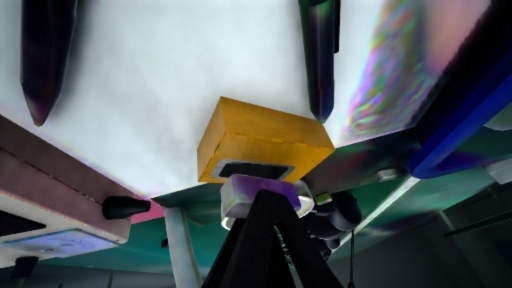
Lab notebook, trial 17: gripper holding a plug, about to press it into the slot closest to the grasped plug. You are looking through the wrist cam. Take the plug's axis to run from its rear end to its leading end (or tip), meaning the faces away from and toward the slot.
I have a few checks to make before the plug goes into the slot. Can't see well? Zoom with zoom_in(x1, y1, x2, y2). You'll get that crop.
zoom_in(200, 100, 340, 240)
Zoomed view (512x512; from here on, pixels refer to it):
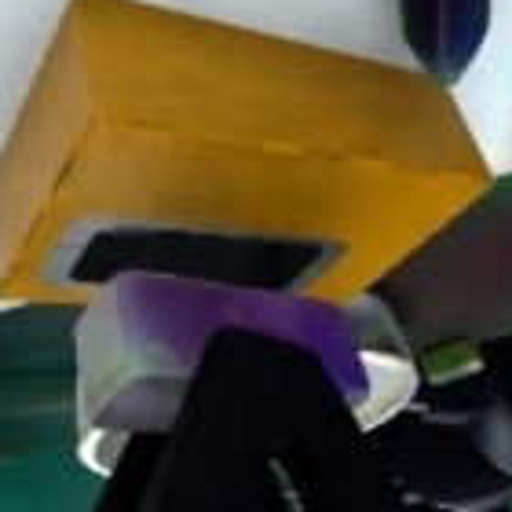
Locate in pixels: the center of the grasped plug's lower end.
[213, 307]
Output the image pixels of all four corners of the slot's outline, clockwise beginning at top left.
[101, 223], [331, 246], [279, 294], [62, 281]
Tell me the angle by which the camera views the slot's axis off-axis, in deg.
62 deg
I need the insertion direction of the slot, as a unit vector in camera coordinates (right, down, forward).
[-0.19, -0.79, 0.58]
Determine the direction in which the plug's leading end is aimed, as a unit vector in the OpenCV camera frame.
[-0.20, -0.73, 0.66]
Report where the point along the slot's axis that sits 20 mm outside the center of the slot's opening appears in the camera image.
[229, 389]
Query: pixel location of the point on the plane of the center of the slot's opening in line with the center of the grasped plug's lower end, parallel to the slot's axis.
[200, 249]
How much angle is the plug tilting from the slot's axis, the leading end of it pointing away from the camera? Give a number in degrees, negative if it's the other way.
6
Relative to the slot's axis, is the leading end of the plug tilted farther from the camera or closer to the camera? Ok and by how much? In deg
farther, 6 deg
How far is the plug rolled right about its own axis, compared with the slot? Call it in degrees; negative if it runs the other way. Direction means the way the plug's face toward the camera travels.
4
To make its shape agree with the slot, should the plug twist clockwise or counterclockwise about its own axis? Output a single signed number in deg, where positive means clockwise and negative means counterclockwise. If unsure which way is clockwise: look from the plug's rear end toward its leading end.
-4
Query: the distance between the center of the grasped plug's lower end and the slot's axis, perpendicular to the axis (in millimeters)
4 mm
